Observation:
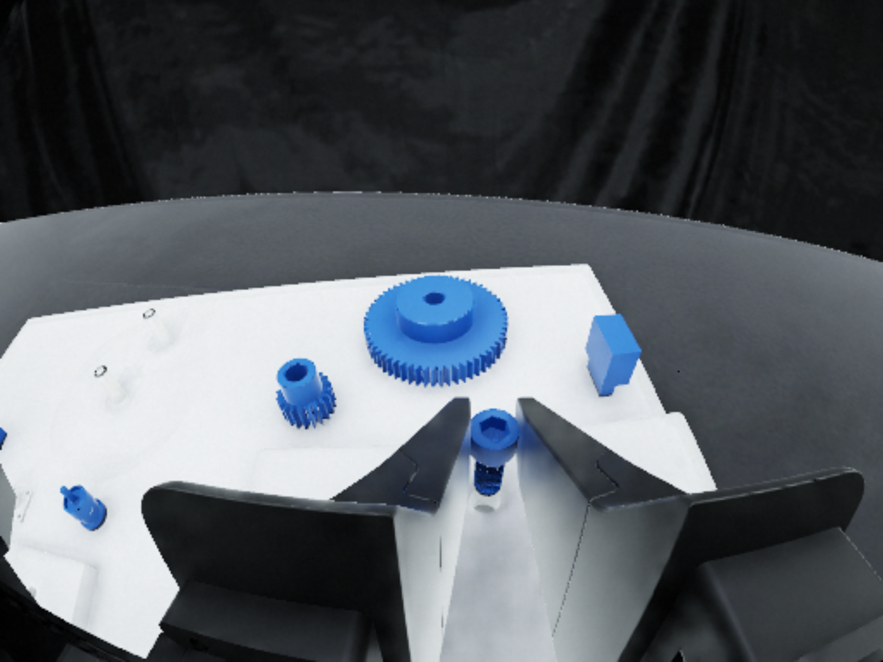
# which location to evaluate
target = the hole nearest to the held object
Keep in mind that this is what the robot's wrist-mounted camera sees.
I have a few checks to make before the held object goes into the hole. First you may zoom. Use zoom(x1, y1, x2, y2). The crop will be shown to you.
zoom(400, 400, 580, 580)
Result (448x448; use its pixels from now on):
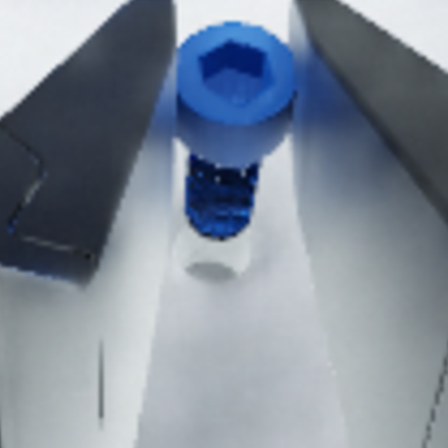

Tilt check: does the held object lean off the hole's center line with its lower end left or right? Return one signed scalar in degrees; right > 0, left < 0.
0

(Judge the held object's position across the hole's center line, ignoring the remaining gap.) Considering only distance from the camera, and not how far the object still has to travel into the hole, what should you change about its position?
Move it closer to the camera

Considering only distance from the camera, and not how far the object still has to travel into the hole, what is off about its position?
It is too far from the camera

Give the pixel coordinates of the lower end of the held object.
(217, 210)

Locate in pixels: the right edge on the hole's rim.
(251, 251)

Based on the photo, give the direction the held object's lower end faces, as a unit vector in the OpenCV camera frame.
[0.02, 0.75, 0.66]

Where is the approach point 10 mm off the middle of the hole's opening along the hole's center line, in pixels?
(218, 209)

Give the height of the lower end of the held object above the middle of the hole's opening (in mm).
5.7 mm

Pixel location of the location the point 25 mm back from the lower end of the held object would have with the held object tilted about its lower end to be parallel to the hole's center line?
(231, 91)

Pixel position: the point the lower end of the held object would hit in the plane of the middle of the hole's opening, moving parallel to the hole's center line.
(215, 232)
